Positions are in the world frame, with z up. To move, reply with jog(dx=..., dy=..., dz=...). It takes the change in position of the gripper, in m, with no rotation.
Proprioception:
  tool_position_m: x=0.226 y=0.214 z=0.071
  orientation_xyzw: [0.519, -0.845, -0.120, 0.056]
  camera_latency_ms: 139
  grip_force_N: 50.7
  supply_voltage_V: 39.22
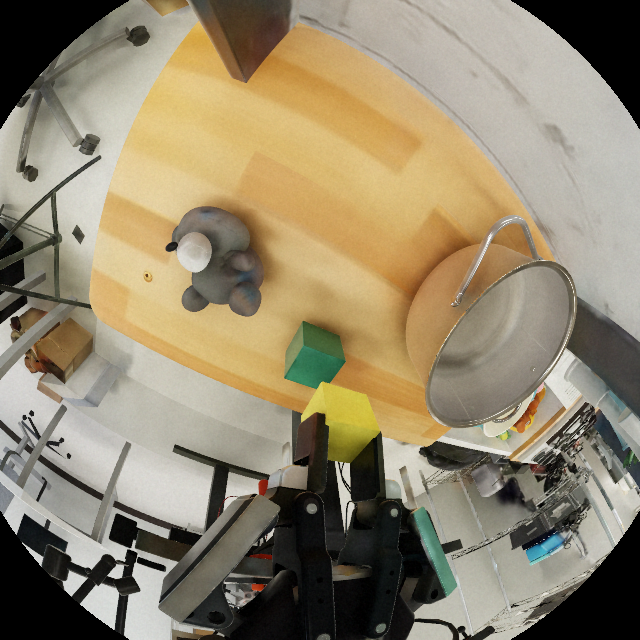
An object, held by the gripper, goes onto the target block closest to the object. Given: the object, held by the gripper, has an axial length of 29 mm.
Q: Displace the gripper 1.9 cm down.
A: jog(dx=0.000, dy=0.000, dz=-0.019)
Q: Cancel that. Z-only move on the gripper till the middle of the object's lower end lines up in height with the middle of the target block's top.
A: jog(dx=0.000, dy=0.000, dz=-0.023)
